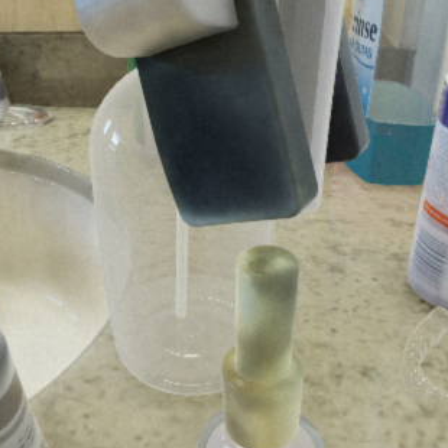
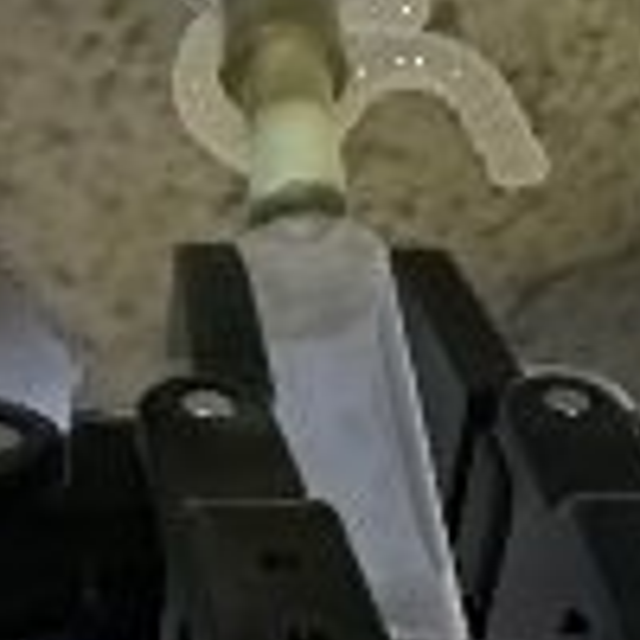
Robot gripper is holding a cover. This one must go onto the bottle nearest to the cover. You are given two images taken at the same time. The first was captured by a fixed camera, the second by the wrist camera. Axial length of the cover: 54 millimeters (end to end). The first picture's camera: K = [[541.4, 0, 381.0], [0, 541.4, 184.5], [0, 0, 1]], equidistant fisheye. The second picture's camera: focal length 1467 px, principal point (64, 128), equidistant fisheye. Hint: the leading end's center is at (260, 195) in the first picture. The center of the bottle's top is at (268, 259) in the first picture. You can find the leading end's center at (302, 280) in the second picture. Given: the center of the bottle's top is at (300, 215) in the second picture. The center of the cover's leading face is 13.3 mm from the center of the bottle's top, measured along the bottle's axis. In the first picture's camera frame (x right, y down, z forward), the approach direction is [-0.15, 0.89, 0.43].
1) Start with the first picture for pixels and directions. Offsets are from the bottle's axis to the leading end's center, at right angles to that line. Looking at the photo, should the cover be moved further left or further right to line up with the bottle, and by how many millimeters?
Further right, 1.9 mm
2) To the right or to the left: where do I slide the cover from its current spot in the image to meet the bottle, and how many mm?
To the right, 1.9 mm
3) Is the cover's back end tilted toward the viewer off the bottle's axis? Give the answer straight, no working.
No
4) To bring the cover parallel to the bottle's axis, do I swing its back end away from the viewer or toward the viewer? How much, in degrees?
Toward, 4°
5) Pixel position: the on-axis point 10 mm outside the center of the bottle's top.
(270, 212)
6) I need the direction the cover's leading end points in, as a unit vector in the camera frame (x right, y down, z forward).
[-0.14, 0.92, 0.37]
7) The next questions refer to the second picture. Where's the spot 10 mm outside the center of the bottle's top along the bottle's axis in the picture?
(305, 271)
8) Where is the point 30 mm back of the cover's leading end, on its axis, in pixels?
(335, 480)
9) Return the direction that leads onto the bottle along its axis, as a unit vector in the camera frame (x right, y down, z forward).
[0.06, -0.63, 0.77]
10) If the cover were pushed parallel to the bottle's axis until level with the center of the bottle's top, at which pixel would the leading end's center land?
(295, 204)
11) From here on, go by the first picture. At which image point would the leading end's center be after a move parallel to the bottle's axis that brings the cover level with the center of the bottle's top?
(258, 259)
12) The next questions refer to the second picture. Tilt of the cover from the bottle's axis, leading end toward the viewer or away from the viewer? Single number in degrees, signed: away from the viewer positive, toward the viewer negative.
+1
